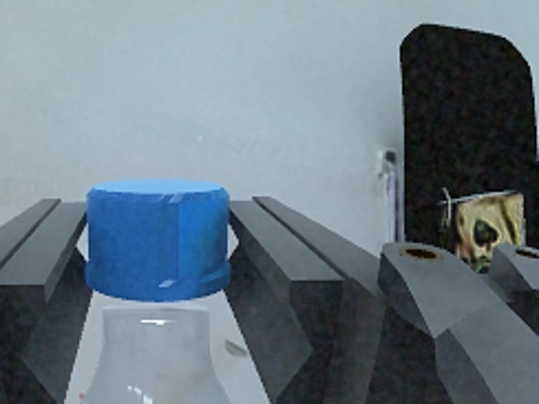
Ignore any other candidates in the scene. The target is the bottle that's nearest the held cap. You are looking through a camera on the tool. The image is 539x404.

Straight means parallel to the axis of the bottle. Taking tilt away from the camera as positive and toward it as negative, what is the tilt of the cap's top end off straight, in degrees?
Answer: -9.8°
